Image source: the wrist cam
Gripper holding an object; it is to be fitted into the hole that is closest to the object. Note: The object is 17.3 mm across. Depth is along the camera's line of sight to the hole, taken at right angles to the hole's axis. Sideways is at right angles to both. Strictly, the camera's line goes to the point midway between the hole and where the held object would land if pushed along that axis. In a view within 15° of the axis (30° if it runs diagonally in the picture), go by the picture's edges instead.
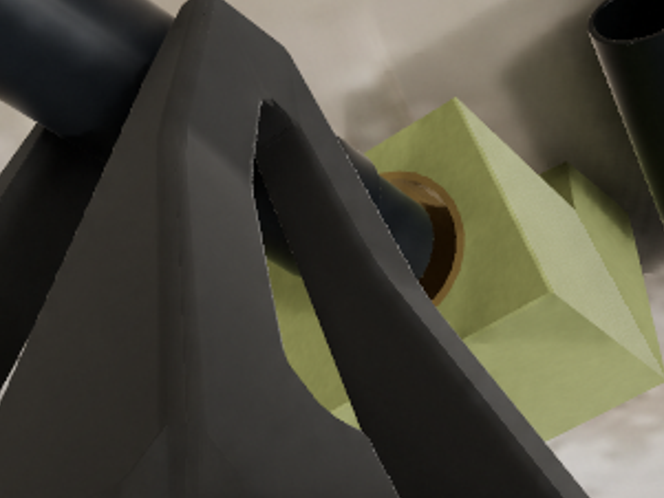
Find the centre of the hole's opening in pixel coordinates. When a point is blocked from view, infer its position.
[386, 249]
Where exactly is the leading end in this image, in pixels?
[385, 252]
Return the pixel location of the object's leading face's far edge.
[350, 229]
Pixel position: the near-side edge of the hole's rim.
[443, 286]
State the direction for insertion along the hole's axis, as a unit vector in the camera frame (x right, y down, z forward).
[0.54, 0.41, 0.73]
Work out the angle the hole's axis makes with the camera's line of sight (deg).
32
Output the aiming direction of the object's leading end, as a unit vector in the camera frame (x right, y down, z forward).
[0.66, 0.48, 0.57]
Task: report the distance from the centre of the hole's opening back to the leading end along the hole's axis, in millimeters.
6.8
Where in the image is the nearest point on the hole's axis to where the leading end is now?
[363, 234]
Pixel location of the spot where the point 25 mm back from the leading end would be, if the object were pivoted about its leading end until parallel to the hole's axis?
[286, 187]
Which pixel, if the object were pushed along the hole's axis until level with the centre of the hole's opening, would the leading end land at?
[408, 267]
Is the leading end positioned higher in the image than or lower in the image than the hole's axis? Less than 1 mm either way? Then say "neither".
neither
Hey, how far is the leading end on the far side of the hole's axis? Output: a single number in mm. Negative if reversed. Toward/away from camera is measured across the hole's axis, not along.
-4.3
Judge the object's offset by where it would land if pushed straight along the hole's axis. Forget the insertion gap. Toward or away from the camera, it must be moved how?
Away from the camera
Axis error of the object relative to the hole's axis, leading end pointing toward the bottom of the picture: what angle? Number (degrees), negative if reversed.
0
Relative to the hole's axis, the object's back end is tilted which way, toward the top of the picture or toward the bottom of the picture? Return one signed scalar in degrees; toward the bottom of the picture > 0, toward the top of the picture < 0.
0
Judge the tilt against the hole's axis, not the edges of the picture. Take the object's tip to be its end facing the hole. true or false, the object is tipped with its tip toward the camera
true
